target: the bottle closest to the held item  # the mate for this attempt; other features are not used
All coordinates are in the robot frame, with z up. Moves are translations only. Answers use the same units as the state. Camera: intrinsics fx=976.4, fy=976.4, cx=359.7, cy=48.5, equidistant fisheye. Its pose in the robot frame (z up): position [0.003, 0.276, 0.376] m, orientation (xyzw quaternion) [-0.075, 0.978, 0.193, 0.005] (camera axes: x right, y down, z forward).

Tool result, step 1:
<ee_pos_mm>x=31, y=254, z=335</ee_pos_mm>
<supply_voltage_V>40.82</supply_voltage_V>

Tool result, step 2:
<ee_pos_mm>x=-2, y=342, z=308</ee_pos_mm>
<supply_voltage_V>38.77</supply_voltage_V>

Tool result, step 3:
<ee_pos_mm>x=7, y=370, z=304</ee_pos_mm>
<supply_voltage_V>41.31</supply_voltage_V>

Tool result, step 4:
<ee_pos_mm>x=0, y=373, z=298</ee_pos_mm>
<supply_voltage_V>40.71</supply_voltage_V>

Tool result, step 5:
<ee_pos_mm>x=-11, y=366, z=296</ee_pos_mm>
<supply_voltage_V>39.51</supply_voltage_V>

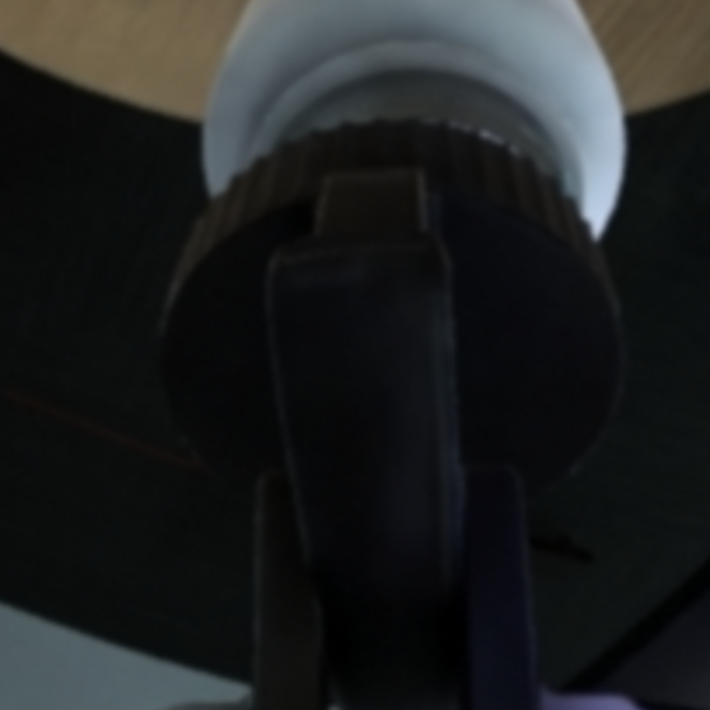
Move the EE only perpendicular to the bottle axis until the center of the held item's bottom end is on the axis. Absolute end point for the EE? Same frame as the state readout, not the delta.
x=-15, y=369, z=296
